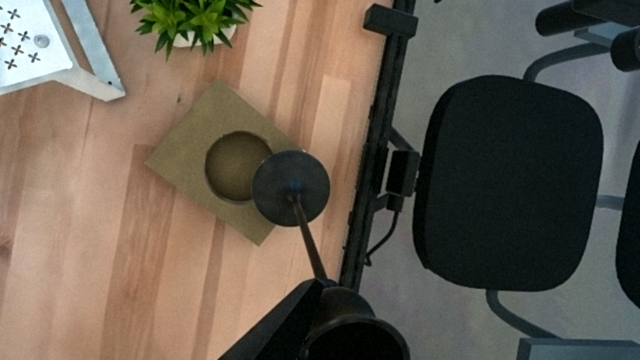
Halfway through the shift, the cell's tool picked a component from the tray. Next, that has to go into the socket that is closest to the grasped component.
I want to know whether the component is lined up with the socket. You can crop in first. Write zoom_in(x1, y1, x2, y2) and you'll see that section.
zoom_in(160, 30, 490, 360)
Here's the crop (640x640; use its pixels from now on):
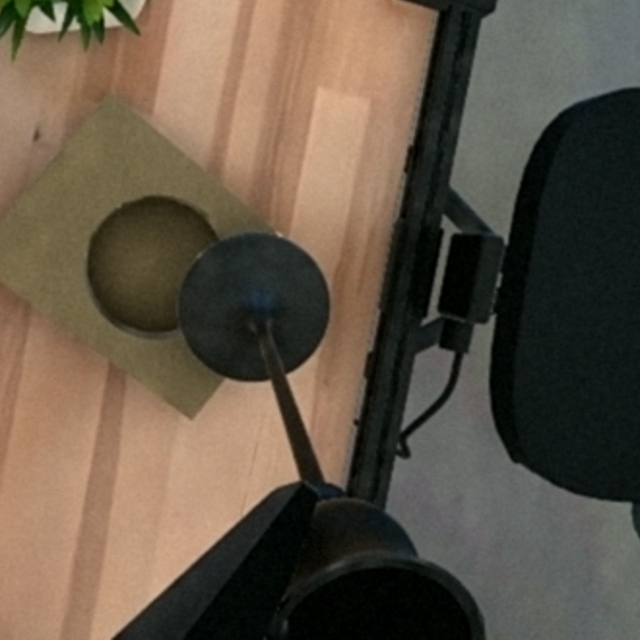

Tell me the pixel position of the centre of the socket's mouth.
(159,268)

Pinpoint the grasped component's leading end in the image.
(254,307)

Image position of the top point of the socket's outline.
(158,194)

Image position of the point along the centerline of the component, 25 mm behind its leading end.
(259,320)

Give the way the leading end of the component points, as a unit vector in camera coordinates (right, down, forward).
[-0.15, -0.19, 0.97]

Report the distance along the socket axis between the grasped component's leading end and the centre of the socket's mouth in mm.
Can't tell exactly from nearly end-on: probably 25 to 61 mm. A look from the side would settle it.

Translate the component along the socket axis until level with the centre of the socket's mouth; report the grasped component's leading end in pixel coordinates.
(242,300)

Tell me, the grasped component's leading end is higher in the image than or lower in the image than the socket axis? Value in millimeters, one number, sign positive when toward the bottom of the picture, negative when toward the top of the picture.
17

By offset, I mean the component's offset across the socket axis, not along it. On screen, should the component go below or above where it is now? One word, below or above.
above

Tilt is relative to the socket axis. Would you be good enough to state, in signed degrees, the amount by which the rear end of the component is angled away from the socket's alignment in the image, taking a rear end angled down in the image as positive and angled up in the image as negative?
+7°

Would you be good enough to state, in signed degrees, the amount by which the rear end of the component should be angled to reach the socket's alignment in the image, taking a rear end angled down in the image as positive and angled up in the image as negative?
-7°
